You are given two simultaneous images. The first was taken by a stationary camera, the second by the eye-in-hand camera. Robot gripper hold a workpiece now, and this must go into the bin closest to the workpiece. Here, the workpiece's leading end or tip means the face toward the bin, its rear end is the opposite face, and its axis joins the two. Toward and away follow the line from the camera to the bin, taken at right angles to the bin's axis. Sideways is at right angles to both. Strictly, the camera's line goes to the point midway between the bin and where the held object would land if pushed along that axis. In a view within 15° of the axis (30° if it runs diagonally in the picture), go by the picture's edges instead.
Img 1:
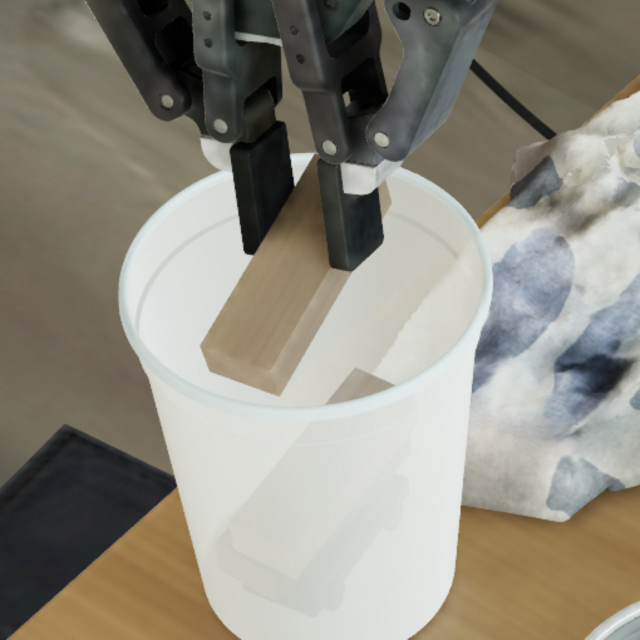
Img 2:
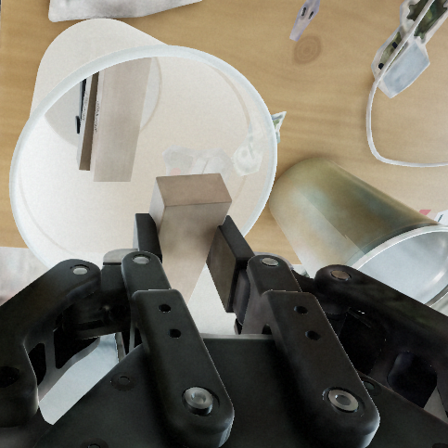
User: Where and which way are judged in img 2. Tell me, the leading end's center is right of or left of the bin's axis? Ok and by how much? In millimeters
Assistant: right, 0.8 mm

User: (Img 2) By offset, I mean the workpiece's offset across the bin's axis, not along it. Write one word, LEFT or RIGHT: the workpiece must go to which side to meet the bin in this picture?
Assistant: LEFT

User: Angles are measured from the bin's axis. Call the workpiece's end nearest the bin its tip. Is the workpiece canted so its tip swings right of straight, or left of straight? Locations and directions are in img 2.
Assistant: Right

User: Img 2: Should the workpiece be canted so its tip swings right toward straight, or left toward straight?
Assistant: Left

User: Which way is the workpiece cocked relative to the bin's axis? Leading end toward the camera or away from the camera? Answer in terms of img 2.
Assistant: toward

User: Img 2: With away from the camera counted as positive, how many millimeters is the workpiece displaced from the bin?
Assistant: 16.8 mm

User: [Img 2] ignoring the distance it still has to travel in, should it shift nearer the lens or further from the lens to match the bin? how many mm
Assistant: nearer the lens, 16.8 mm
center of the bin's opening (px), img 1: (305, 277)
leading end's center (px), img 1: (302, 286)
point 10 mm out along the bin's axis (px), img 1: (303, 254)
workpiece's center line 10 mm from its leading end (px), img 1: (296, 268)
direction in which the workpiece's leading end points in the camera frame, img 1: [0.15, 0.56, 0.82]
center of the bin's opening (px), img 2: (147, 196)
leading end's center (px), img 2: (169, 239)
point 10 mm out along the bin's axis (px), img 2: (153, 208)
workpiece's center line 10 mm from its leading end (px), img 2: (175, 257)
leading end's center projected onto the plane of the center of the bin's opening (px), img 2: (162, 222)
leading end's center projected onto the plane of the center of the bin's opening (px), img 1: (304, 315)
